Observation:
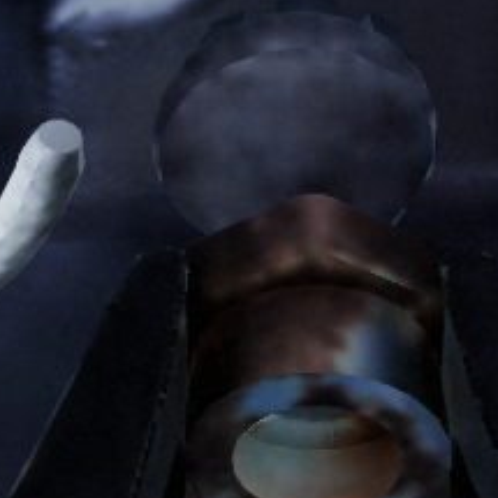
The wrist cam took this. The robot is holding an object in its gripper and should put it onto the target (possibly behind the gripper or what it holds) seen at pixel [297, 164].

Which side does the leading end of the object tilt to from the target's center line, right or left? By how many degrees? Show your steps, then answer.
Leading end at (312, 295)
10 mm back along its center line: (315, 392)
If it were straight, that would be at (323, 392)
The difference has a component of 8.6 px left
At about 11.5 px/mm, that's 8.6 / 11.5 = 0.7 mm
Its back end leans asin(0.7 / 10) = 4° that way, so its leading end points right
Answer: right, 4°
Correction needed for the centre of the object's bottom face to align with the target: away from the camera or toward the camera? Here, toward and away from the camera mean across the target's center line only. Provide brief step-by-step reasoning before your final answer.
Leading end at (312, 295), target at (297, 164)
Gap along the axis ≈ 15.2 mm
Pushed straight on, it lands at (298, 177)
Its miss has a component of 13.6 px away from the camera
Scale that way ≈ 6.9 px/mm
Offset = 13.6 / 6.9 = 2.0 mm
Answer: toward
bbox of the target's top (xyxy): [159, 53, 432, 261]
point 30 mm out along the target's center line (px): (329, 431)
